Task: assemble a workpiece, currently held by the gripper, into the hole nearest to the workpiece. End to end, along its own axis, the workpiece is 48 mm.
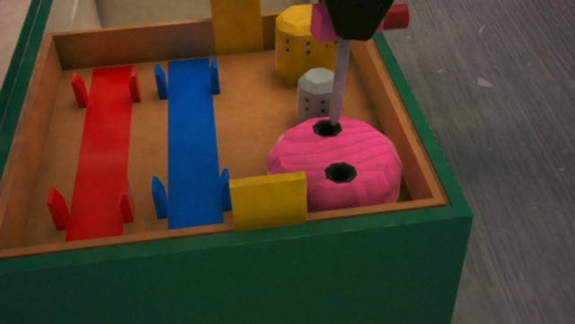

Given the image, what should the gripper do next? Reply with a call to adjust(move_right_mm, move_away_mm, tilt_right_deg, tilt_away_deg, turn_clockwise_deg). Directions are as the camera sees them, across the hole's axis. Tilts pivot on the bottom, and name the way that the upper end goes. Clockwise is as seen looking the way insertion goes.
adjust(-2.2, -0.8, -5, 3, 0)
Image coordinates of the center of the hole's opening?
(327, 128)
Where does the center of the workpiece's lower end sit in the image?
(333, 124)
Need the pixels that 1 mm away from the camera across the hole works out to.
1.7
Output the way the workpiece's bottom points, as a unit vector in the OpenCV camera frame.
[-0.05, 0.72, 0.69]
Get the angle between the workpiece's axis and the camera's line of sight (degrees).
50°
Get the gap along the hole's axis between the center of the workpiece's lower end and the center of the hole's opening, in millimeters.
1 mm
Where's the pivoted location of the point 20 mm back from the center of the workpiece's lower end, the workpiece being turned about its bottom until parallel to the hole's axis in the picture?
(334, 76)
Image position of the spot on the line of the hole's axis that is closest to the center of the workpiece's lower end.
(327, 126)
